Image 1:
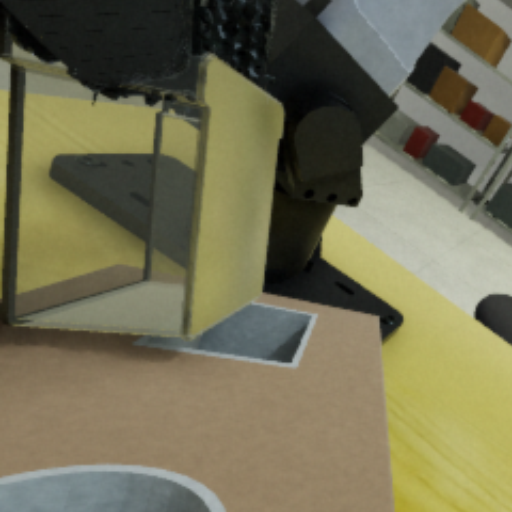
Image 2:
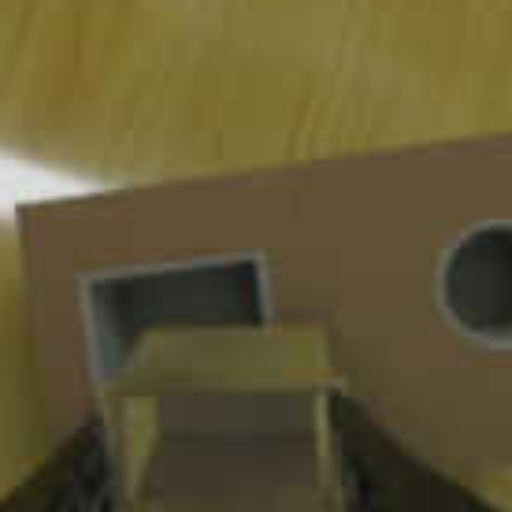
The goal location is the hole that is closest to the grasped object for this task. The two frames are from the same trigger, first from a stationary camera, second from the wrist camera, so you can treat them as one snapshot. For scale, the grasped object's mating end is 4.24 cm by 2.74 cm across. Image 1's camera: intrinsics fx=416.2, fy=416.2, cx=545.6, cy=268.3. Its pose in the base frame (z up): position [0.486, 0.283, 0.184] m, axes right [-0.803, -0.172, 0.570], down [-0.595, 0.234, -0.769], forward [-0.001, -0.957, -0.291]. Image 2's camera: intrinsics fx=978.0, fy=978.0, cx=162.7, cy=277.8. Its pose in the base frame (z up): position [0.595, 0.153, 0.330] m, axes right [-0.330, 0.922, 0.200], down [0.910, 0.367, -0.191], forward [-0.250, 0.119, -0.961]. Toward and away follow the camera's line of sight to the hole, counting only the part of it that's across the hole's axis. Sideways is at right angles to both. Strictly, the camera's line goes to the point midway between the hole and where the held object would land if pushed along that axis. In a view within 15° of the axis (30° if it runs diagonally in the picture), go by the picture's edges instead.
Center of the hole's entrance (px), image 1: [247, 326]
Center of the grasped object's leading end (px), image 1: [162, 311]
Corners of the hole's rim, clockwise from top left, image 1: [144, 342], [212, 296], [312, 315], [291, 363]
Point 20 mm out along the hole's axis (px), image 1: [266, 257]
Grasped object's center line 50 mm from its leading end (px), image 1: [180, 92]
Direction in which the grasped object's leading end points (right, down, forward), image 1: [-0.18, 0.98, 0.11]
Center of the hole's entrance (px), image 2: [178, 325]
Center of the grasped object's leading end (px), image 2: [236, 380]
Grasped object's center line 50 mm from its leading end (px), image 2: [225, 450]
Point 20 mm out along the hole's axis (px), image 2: [168, 332]
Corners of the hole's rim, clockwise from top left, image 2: [87, 281], [255, 258], [270, 370], [102, 390]
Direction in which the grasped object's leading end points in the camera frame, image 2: [0.12, -0.17, 0.98]
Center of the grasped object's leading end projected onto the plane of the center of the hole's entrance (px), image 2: [237, 377]
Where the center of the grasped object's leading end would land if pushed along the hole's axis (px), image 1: [157, 329]
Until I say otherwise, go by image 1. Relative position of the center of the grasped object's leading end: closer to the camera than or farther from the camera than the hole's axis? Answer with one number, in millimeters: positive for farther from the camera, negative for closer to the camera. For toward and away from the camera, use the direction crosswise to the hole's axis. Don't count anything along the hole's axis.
-10
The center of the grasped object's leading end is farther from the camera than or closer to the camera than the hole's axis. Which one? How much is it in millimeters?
Closer, 10 mm
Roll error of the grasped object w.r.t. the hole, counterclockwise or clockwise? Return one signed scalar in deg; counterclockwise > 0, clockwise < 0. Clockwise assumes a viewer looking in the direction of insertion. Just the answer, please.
-6
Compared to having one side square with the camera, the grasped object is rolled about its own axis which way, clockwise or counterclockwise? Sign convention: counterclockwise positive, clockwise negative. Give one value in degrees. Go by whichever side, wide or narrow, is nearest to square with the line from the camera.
-24
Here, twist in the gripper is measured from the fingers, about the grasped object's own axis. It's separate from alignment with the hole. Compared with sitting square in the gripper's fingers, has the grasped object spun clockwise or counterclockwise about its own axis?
Clockwise
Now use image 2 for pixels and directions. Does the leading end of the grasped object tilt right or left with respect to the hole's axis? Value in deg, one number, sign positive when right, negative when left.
-1
